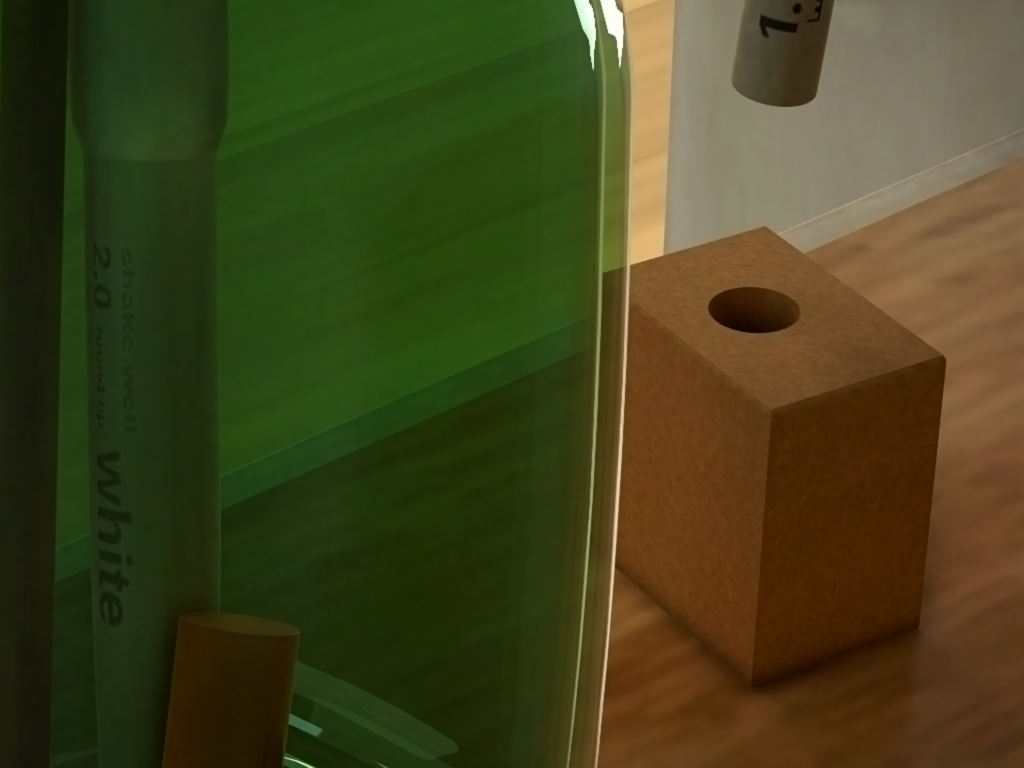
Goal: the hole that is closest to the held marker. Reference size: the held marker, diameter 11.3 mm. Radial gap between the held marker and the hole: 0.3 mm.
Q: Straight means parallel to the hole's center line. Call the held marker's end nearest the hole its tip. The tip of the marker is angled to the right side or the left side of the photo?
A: It is angled to the left side.
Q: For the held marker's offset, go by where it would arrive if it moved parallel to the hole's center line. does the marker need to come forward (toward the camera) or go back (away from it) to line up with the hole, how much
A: forward, 5 mm
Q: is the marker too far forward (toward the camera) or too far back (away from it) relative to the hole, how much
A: too far back, 5 mm
